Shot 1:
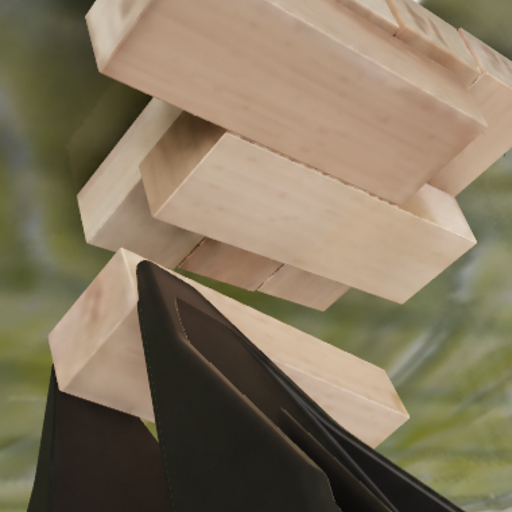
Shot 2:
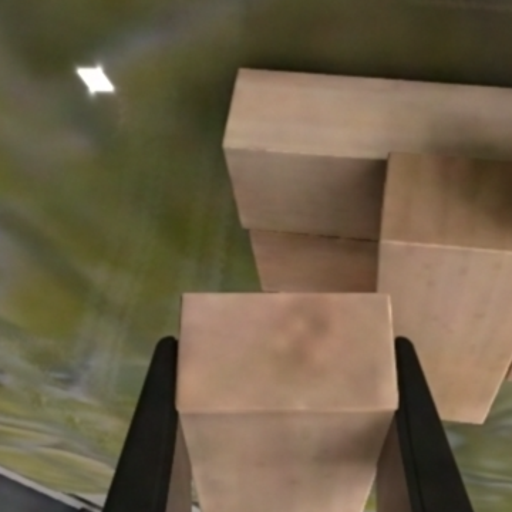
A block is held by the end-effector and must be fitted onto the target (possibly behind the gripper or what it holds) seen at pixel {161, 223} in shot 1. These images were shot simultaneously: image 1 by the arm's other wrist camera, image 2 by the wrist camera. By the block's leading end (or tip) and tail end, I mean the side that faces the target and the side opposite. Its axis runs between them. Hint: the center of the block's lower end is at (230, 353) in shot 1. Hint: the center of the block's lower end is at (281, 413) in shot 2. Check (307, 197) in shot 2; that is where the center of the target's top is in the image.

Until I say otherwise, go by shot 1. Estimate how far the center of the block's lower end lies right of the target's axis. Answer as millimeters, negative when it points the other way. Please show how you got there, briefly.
Leading end at (230, 353), target at (161, 223)
Gap along the axis ≈ 32.8 mm
Pushed straight on, it lands at (196, 236)
Its miss has a component of 30.0 px right
Scale that way ≈ 4.5 px/mm
Offset = 30.0 / 4.5 = 6.7 mm
=> 6.7
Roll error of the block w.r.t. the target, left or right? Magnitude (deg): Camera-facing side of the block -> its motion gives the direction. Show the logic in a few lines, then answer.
Across its leading end, its midline runs from (194, 390) to (268, 314)
Matched to the target, that would run from (198, 392) to (265, 313)
So it's rolled about 4° right
=> right, 4 deg
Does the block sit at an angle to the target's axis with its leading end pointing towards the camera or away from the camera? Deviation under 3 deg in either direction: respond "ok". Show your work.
Leading end at (230, 353)
10 mm back along its center line: (244, 388)
If it were straight, that would be at (242, 394)
The difference has a component of 4.0 px towards the camera
At about 2.52 px/mm, that's 4.0 / 2.52 = 1.6 mm
Its tail end leans asin(1.6 / 10) = 9° that way, so its leading end points away from the camera
=> away
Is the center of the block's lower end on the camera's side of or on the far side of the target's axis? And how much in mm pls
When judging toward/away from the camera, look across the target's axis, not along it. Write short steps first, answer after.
Shot 1: leading end at (230, 353), target at (161, 223)
Shot 2: leading end at (281, 413), target at (307, 197)
Let g be the gap along the axis, d the offset away from shot 1's camera, and s the offset to the right in shot 1
s ≈ 6.7 mm
In shot 1 it looks 29.3 mm out along the axis: 0.75 g + 0.66 d - 0.01 s = 29.3
In shot 2 it looks 1.0 mm across the axis (right is positive): -0.59 d + 0.81 s = 1.0
Solving: g = 32.6 mm, d = 7.5 mm
=> far side, 7.5 mm
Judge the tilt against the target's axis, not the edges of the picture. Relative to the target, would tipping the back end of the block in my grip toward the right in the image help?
No
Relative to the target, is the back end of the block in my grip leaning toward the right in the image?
Yes
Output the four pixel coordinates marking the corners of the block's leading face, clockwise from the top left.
(120, 245), (384, 369), (312, 434), (46, 335)
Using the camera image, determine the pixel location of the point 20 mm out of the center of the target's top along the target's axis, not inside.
(180, 294)
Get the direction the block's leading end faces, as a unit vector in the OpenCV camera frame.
[-0.26, -0.70, 0.66]
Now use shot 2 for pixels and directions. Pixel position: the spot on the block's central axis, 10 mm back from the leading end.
(282, 476)
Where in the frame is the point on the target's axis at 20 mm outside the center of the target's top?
(290, 311)
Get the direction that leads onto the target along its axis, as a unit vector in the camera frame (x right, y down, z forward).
[0.13, -0.90, 0.41]
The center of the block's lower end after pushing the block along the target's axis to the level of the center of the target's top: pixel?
(309, 228)
